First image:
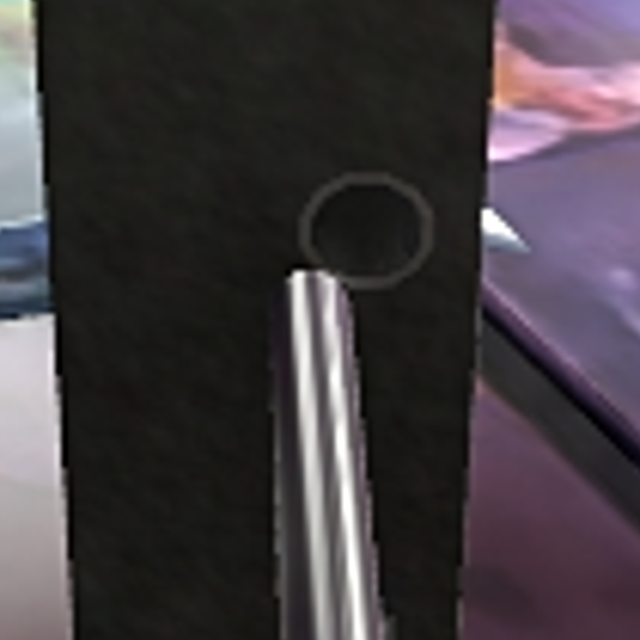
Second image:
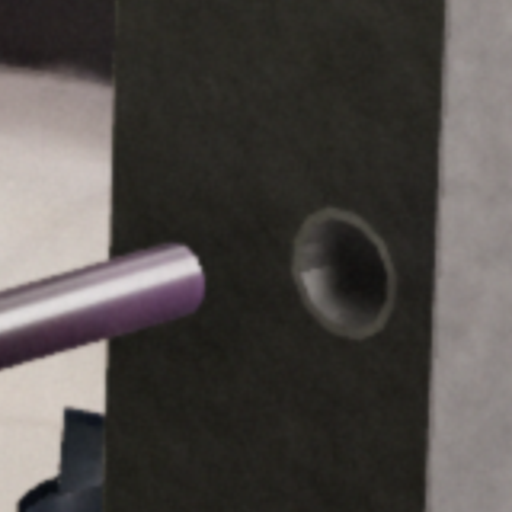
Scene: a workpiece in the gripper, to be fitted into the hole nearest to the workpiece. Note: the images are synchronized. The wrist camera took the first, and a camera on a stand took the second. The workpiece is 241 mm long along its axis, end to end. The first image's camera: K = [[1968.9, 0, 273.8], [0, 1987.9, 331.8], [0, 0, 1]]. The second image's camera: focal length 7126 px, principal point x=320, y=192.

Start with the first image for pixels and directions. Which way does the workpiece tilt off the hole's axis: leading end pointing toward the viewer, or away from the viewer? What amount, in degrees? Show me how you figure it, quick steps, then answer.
Leading end at x=308, y=304
50 mm back along its center line: x=349, y=632
If it were straight, that would be at x=340, y=627
The difference has a component of 5.8 px away from the viewer
At about 10.13 px/mm, that's 5.8 / 10.13 = 0.6 mm
Its back end leans asin(0.6 / 50) = 1° that way, so its leading end points toward the viewer
Final answer: 1 degree toward
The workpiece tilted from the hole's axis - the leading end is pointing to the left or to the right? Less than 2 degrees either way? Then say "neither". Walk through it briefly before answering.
Leading end at x=308, y=304
50 mm back along its center line: x=349, y=632
If it were straight, that would be at x=340, y=627
The difference has a component of 7.9 px to the right
At about 12.84 px/mm, that's 7.9 / 12.84 = 0.6 mm
Its back end leans asin(0.6 / 50) = 1° that way, so its leading end points to the left
Final answer: neither
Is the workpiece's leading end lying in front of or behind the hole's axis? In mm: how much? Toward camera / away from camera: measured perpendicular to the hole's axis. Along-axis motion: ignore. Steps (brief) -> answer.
The first image: leading end at x=308, y=304, hole at x=367, y=231
The second image: leading end at x=177, y=278, hole at x=343, y=273
Let g be the gap along the axis, d the offset away from the first image's camera, and s the offset to the right in the first image
s ≈ -7.0 mm
In the first image it looks 6.2 mm out along the axis: 0.47 g + 0.88 d + 0.03 s = 6.2
In the second image it looks 16.9 mm out along the axis: 0.69 g + 0.22 d - 0.69 s = 16.9
Solving: g = 18.3 mm, d = -2.5 mm
Final answer: 2.5 mm in front
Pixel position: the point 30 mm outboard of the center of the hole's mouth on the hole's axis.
x=391, y=380
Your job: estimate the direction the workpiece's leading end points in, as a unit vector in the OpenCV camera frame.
[-0.05, -0.52, 0.85]
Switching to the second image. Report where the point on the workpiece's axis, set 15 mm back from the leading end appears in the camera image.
x=80, y=309
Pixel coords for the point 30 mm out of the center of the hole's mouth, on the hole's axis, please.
x=151, y=332
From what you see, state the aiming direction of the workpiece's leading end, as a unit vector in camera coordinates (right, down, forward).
[0.65, -0.20, 0.73]
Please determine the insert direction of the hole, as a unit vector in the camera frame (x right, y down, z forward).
[0.66, -0.19, 0.72]
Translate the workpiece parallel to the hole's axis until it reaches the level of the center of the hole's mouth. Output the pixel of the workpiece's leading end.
x=293, y=244
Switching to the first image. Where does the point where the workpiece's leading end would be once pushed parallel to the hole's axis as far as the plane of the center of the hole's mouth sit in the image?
x=300, y=219
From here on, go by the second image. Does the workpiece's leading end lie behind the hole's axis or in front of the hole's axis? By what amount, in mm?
5.9 mm behind
